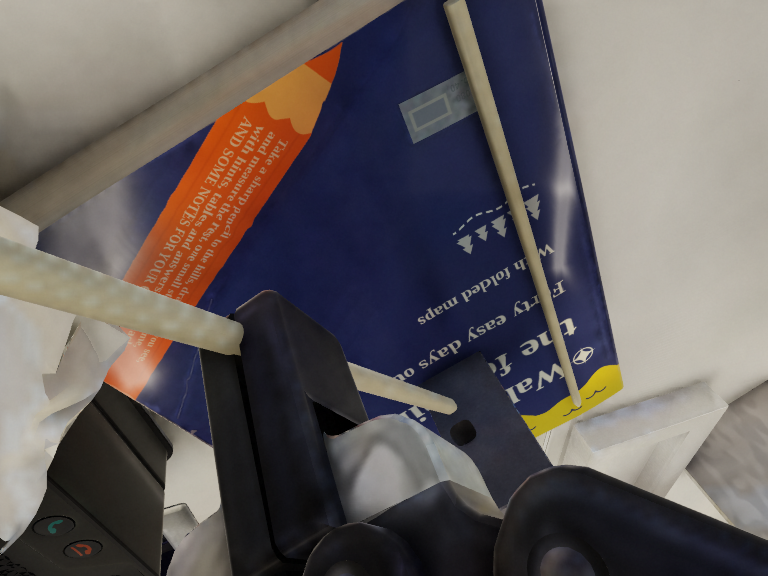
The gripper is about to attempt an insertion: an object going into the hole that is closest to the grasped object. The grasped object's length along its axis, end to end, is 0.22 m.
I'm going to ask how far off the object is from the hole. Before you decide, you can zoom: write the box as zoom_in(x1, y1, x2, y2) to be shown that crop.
zoom_in(400, 360, 530, 490)
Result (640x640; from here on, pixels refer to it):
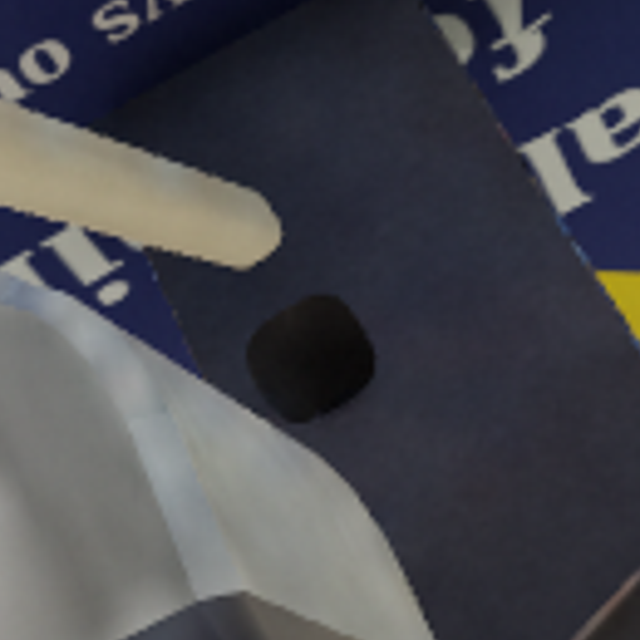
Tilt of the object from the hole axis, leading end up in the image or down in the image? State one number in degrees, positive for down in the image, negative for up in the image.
-23
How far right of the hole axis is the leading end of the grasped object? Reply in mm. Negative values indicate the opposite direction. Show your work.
Leading end at [244, 229], hole at [310, 357]
Gap along the axis ≈ 20.2 mm
Pushed straight in, it lands at [322, 343]
Its miss has a component of 14.4 px right
Scale that way ≈ 11.88 px/mm
Offset = 14.4 / 11.88 = 1.2 mm
So: +1.2
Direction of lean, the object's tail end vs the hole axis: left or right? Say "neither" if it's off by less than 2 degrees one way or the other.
neither
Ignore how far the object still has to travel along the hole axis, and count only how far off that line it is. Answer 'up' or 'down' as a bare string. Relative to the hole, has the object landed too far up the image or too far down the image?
up
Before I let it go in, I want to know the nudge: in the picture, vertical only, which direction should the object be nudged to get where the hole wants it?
Down
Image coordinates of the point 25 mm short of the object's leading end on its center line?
[156, 201]
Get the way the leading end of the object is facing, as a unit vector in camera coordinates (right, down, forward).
[0.36, 0.29, 0.89]
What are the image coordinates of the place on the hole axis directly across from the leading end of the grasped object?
[231, 245]
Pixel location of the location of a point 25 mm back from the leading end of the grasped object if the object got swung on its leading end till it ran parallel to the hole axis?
[131, 63]
